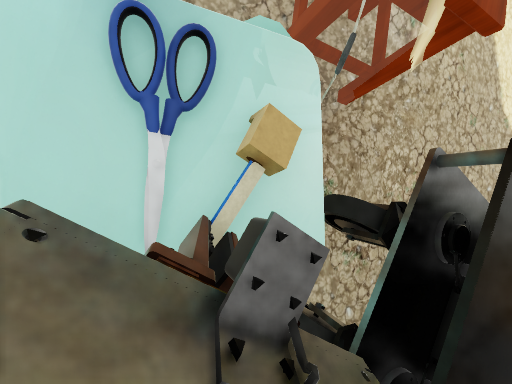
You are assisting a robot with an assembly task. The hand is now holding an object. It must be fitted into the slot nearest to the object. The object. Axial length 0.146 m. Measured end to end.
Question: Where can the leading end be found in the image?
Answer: [258, 164]

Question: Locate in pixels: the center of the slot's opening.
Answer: [254, 162]

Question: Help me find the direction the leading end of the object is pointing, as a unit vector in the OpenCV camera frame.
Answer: [0.53, -0.84, 0.12]

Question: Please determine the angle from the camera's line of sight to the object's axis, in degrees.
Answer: 77

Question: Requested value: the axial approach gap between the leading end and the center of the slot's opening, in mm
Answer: 1.3

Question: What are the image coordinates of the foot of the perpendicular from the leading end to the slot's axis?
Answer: [254, 163]

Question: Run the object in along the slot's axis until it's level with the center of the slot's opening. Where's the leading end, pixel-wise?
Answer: [259, 162]

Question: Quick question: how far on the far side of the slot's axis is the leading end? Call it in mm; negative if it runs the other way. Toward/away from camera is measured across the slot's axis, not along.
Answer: -1.9

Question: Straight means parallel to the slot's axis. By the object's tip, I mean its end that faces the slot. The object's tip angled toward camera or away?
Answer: toward

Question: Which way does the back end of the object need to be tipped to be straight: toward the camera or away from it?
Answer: The back end needs to be tipped toward the camera.

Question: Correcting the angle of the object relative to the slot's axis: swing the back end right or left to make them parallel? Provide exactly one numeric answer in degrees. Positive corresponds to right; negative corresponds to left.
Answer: 8

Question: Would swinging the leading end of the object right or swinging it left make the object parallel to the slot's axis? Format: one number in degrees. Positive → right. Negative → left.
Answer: -8

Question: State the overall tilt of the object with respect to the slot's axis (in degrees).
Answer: 18
